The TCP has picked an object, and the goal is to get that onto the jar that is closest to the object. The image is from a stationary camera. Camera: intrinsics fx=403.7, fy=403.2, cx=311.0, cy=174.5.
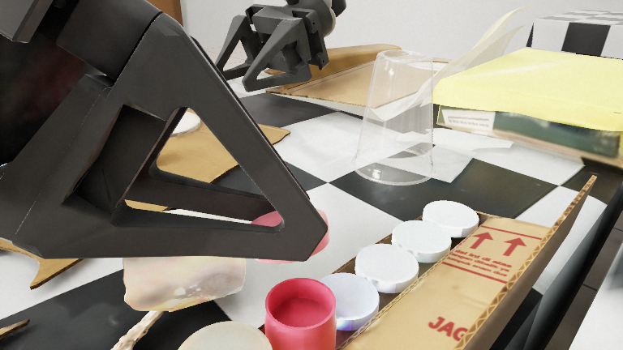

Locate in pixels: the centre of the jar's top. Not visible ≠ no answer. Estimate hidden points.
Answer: (300, 301)

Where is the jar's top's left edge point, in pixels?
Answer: (264, 302)

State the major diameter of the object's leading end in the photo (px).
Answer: 82

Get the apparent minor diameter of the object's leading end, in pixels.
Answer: 34

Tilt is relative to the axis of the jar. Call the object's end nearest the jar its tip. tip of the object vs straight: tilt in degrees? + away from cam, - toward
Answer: -12°

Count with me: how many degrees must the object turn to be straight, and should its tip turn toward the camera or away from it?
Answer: 12 degrees, away from the camera.

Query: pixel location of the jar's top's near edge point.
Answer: (301, 330)

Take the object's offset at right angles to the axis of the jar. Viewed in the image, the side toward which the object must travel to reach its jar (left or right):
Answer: Right

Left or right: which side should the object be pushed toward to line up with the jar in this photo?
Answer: right

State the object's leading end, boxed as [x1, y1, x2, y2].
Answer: [249, 226, 330, 264]

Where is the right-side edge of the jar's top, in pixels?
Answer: (336, 300)

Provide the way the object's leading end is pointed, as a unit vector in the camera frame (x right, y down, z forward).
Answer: [0.16, 0.95, 0.27]

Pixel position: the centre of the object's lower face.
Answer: (290, 243)

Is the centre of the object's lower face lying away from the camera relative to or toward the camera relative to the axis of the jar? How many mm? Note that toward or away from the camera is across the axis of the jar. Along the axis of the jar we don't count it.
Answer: 16 mm away
